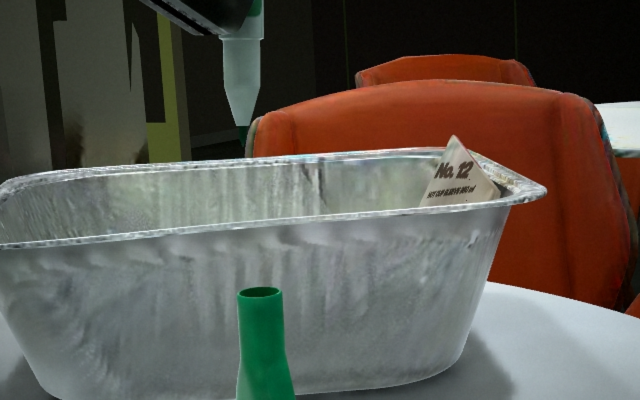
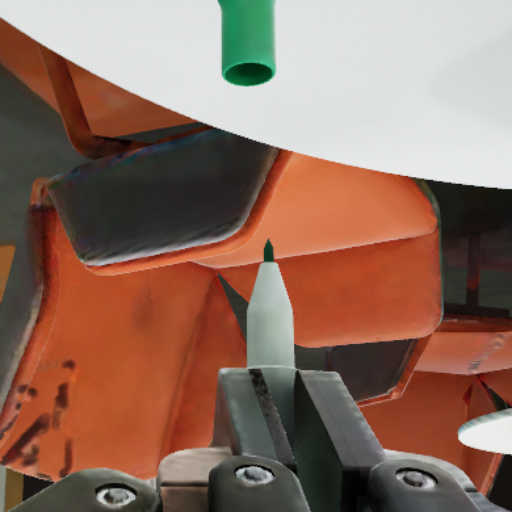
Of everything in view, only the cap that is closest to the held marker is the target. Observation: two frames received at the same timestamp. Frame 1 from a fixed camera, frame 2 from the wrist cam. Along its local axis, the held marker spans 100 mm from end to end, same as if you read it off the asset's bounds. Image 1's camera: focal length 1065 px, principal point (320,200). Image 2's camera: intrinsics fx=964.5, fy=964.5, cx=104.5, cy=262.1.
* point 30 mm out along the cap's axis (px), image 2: (250,217)
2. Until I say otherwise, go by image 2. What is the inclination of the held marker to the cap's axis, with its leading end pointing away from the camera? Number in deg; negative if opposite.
-3
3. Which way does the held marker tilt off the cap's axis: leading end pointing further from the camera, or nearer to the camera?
nearer
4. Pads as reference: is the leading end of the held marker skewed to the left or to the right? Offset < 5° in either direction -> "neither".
neither
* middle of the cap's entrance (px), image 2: (248,74)
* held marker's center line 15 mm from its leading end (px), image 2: (269,316)
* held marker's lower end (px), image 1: (243,147)
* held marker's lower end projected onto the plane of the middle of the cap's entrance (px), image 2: (265,74)
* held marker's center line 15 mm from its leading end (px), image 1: (242,82)
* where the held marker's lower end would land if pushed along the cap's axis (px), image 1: (252,289)
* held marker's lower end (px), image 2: (268,237)
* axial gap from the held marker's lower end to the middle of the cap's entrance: 33.9 mm
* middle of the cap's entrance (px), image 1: (259,292)
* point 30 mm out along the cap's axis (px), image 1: (251,165)
